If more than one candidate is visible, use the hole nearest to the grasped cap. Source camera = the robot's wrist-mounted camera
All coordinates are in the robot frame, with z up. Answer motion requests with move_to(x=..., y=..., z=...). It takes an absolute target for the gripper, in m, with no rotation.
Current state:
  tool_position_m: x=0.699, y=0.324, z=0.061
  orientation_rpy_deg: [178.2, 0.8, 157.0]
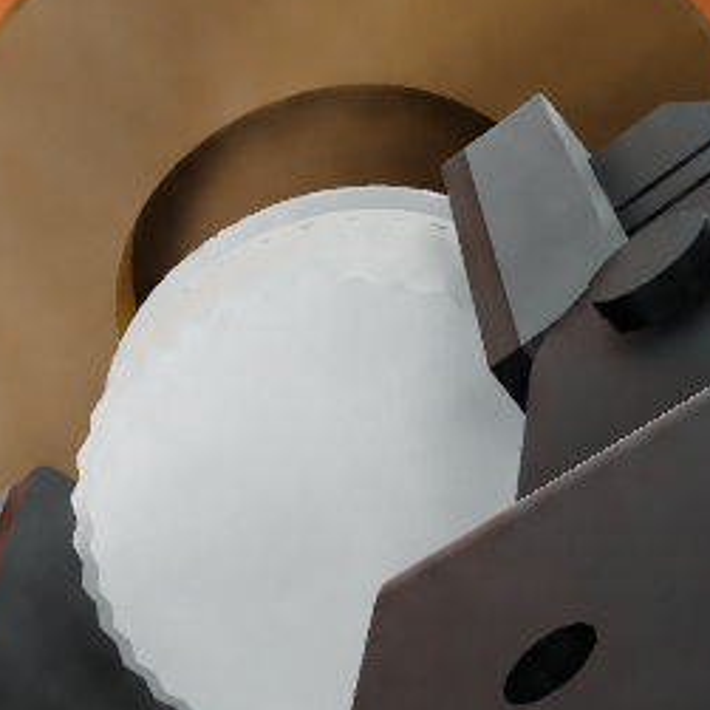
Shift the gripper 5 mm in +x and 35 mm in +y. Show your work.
Now at x=0.699, y=0.324, z=0.061
Move by x=0.005, y=0.035, z=0.000
x: 0.699 + 0.005 = 0.704
y: 0.324 + 0.035 = 0.359
z: 0.061 + 0.000 = 0.061
Answer: move_to(x=0.704, y=0.359, z=0.061)
